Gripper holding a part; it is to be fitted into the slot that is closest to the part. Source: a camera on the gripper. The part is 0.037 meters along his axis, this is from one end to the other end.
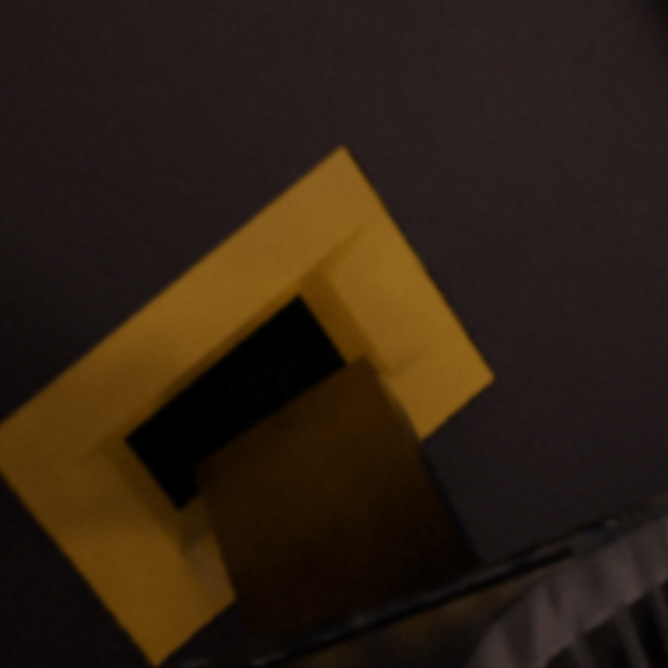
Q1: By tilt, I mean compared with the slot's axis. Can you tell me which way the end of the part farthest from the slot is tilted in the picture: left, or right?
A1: Left
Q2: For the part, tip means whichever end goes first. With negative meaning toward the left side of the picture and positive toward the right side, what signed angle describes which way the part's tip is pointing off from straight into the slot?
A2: +14°
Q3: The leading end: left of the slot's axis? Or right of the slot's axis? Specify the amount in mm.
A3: right, 1.5 mm
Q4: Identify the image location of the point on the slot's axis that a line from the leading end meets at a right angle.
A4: (274, 428)
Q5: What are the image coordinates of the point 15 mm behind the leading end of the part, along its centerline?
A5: (353, 570)
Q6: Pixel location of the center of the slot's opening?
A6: (249, 410)
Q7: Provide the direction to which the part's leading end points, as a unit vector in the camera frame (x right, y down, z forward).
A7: [-0.21, -0.42, 0.88]
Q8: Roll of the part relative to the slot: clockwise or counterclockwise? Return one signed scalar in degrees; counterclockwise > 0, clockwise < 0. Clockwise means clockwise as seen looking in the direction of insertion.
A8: 1
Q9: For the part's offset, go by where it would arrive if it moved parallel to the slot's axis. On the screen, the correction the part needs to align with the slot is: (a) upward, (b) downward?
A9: (a) upward
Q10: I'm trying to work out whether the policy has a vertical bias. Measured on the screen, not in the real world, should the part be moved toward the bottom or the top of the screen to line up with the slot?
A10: Top
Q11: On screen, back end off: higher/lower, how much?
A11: Lower, 7°
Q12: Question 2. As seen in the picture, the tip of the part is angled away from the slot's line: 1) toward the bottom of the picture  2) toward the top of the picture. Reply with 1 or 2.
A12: 2
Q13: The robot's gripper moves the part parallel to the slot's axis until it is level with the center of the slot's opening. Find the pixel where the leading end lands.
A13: (273, 420)
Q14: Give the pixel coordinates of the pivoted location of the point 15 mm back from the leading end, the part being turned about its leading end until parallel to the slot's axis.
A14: (423, 528)
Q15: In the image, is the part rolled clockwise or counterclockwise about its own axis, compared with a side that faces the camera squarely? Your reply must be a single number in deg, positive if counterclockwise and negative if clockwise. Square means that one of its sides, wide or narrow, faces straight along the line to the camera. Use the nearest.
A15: 13
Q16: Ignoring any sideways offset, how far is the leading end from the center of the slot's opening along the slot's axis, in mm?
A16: 3.4 mm
